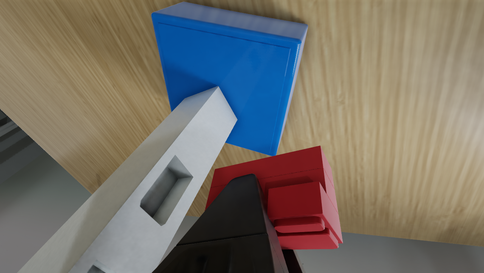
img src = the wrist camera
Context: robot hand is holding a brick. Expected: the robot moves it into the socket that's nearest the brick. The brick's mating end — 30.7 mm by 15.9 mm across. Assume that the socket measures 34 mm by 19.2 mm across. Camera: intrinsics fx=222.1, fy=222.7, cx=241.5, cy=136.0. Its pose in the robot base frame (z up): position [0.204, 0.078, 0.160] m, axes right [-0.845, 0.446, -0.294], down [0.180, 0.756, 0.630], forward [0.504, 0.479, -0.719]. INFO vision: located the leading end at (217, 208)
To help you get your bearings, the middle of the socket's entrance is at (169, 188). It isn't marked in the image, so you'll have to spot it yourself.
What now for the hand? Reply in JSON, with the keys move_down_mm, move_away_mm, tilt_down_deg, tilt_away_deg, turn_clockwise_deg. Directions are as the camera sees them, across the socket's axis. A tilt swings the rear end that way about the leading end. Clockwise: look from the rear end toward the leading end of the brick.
{"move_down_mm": -10.3, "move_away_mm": 3.3, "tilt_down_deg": 4, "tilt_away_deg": -2, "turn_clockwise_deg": 12}
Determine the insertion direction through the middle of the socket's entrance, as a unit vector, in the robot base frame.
[1.00, 0.00, 0.00]
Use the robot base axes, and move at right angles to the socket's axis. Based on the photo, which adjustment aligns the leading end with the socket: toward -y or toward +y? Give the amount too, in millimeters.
-y, 3.9 mm
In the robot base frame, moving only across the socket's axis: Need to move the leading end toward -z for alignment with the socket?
Yes
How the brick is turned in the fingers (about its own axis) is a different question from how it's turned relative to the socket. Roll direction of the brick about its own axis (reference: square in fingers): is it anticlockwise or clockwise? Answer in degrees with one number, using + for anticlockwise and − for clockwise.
+12
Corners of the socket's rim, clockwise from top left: (175, 154), (193, 177), (162, 227), (137, 204)
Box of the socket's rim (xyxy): [137, 154, 193, 227]
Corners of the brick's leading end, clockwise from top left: (214, 168), (232, 185), (221, 251), (197, 238)
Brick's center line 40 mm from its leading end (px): (308, 196)
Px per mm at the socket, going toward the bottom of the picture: 1.9
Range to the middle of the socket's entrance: 13.0 cm
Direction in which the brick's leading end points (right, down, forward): [-0.86, 0.25, 0.45]
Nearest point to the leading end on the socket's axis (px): (221, 184)
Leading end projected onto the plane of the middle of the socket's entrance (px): (163, 209)
